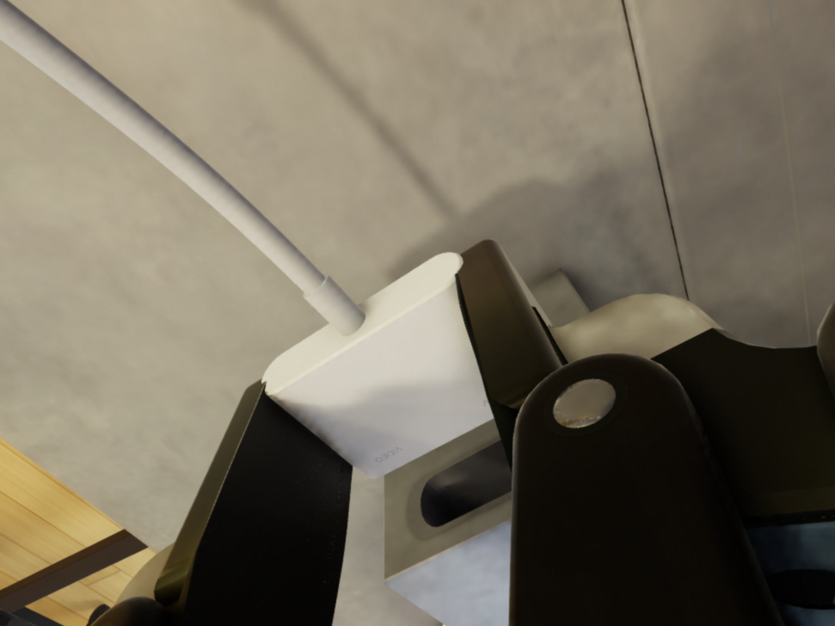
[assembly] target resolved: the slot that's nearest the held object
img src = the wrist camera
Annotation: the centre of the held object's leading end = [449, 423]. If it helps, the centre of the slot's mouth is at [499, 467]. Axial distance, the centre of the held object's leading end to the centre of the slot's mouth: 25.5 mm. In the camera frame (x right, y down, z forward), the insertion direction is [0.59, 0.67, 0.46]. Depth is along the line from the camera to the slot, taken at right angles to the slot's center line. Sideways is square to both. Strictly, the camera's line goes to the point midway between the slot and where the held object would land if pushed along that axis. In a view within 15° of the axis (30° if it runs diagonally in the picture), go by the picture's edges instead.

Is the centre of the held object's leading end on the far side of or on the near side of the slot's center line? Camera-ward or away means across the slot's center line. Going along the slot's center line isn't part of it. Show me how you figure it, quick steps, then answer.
Leading end at [449, 423], slot at [499, 467]
Gap along the axis ≈ 25.5 mm
Pushed straight in, it lands at [521, 496]
Its miss has a component of 35.5 px to the near side
Scale that way ≈ 3.78 px/mm
Offset = 35.5 / 3.78 = 9.4 mm
Answer: near side

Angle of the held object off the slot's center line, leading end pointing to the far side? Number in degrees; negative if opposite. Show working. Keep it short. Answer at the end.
If it were straight, the held object would be seen about 51° from end-on
It's seen about 46° from end-on
Its rear end leans 51 - 46 = 5° to the near side, so its leading end points to the far side
Answer: +5

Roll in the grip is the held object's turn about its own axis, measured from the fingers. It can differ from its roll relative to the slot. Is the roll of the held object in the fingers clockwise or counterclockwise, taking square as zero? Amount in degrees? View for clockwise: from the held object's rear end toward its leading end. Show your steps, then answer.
Across its leading end, its midline runs from [364, 468] to [545, 372]
Square in the fingers, that would run from [364, 470] to [544, 370]
So it's rolled about 1° clockwise
Answer: 1° clockwise

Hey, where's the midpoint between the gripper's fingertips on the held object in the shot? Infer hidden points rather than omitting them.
[400, 358]

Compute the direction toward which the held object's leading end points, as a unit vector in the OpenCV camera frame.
[0.56, 0.63, 0.53]

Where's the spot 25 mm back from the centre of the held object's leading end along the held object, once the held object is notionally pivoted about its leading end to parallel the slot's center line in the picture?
[358, 330]
